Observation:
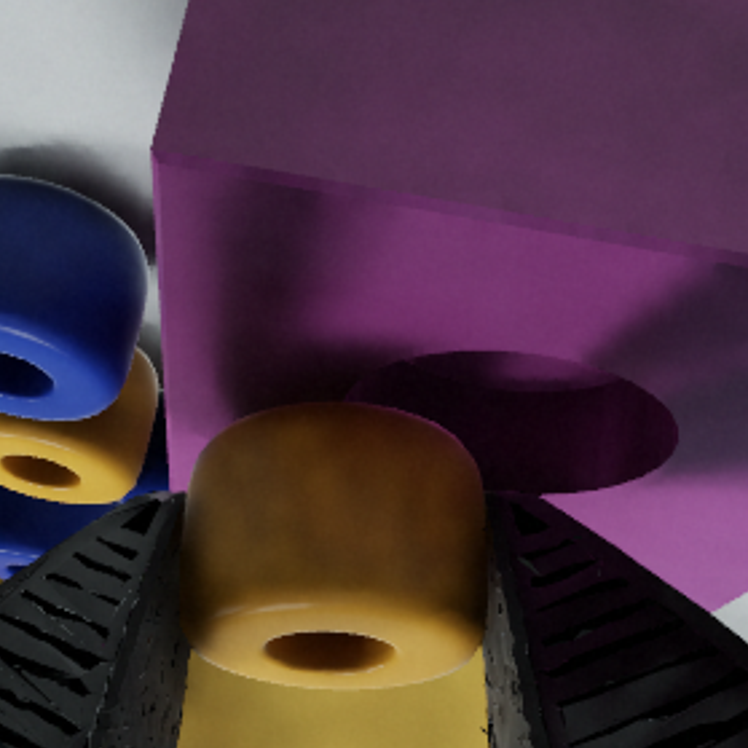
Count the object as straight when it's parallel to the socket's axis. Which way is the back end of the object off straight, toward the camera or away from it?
Toward the camera, by 4.3°.

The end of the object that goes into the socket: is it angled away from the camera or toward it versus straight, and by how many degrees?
Away from the camera, 4.3°

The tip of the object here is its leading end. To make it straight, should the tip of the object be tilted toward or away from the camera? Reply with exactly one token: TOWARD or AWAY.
TOWARD

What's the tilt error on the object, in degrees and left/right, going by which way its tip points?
7.7° left

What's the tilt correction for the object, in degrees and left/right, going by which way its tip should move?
7.7° right

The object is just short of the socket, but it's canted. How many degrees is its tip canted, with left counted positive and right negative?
+7.7°

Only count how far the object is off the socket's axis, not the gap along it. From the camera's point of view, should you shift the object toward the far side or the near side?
The near side

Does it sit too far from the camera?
Yes.

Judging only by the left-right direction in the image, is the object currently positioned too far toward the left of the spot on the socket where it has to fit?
Yes

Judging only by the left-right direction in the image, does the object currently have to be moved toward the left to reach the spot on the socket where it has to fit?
No

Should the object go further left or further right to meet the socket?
right
